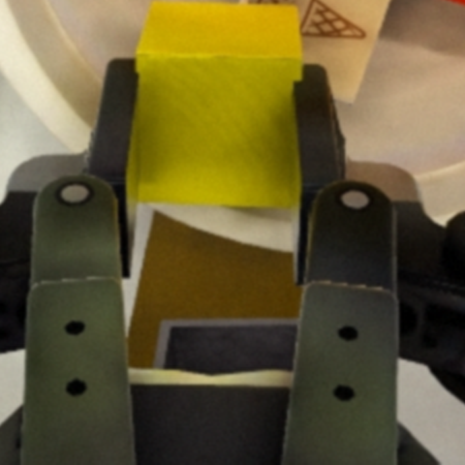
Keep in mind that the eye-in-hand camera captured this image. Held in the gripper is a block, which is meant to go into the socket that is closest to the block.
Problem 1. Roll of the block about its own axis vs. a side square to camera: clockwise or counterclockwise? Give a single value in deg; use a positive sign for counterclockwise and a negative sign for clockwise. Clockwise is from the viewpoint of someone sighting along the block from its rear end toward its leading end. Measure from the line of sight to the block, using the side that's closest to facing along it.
-2

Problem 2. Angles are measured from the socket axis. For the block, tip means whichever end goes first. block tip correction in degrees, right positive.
5

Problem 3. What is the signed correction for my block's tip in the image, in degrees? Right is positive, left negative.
5°

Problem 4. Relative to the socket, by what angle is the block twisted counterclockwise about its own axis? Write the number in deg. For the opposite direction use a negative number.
2

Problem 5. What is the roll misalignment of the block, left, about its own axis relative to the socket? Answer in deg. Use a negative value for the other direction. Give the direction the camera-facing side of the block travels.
-2

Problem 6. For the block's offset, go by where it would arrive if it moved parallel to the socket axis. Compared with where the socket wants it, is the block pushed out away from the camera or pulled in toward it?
Pushed out

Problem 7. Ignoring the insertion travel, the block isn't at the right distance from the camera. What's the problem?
It's too far from the camera.

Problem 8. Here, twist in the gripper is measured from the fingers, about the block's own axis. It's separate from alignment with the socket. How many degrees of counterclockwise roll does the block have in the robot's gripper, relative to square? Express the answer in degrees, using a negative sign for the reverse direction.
-2

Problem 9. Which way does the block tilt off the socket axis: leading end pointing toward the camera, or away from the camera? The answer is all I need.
toward

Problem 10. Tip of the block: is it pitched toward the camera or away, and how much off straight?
Toward, 3°
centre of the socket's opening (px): [236, 375]
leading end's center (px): [218, 168]
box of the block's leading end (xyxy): [135, 133, 296, 209]
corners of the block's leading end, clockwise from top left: [150, 133], [291, 138], [296, 209], [135, 203]
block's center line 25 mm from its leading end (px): [221, 51]
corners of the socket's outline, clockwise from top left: [169, 326], [311, 324], [314, 433], [152, 433]
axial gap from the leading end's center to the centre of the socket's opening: 4.79 cm
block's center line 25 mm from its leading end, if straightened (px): [209, 55]
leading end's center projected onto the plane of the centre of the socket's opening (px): [234, 362]
